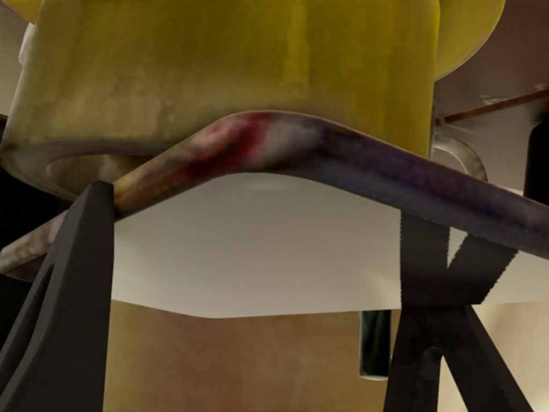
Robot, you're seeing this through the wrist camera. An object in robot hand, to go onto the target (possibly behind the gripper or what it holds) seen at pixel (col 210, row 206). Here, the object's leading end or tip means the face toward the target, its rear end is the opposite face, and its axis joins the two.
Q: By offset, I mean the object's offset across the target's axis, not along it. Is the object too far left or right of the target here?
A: right
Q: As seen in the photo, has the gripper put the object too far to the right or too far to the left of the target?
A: It has put it too far to the right.
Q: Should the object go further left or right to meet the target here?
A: left
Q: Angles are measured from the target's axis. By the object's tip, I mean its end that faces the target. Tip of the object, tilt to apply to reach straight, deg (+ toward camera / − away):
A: 5°
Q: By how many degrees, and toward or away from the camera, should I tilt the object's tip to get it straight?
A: 5 degrees, toward the camera.
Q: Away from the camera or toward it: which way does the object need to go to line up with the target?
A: toward
